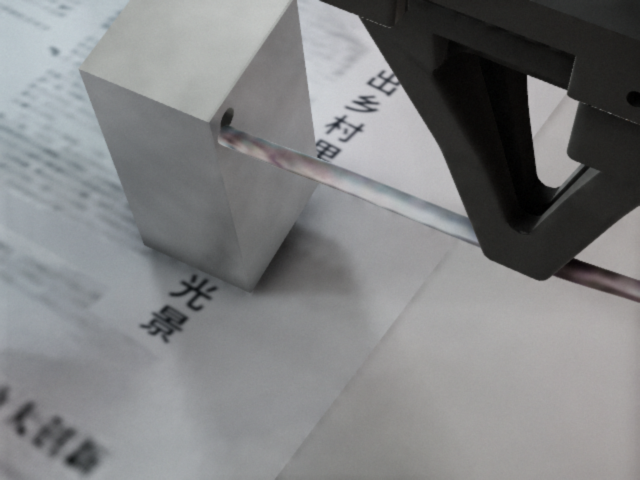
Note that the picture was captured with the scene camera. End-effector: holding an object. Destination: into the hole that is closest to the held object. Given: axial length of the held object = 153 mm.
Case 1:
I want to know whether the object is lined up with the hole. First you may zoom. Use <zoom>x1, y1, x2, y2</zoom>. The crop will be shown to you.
<zoom>170, 80, 300, 210</zoom>
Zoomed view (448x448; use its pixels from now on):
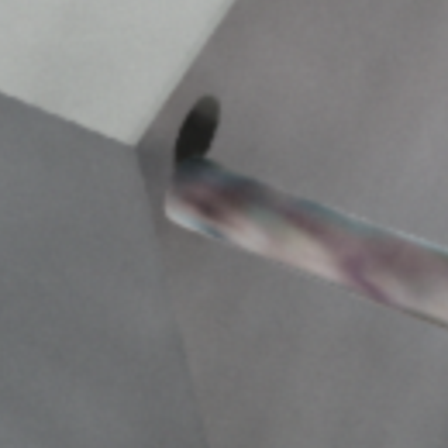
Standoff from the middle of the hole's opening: 1.3 mm
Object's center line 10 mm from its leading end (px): (312, 235)
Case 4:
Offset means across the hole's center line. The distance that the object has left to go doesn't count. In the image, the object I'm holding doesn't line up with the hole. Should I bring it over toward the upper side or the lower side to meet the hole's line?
upper
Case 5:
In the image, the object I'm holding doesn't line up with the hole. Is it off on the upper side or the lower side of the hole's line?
lower
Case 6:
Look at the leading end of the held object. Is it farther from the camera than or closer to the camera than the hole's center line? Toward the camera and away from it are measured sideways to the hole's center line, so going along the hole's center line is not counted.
Closer
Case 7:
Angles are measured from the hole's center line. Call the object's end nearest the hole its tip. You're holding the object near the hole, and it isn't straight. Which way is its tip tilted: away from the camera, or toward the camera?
away
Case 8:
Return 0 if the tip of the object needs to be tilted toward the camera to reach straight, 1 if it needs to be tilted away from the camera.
0
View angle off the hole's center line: 67 degrees
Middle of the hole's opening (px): (196, 134)
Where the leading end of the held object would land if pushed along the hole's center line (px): (166, 180)
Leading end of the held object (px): (182, 187)
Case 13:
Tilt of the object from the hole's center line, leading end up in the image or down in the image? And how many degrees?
2 degrees down
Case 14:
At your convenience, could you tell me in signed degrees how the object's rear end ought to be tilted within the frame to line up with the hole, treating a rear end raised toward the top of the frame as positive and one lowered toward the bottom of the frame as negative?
-2°
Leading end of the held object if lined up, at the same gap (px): (213, 141)
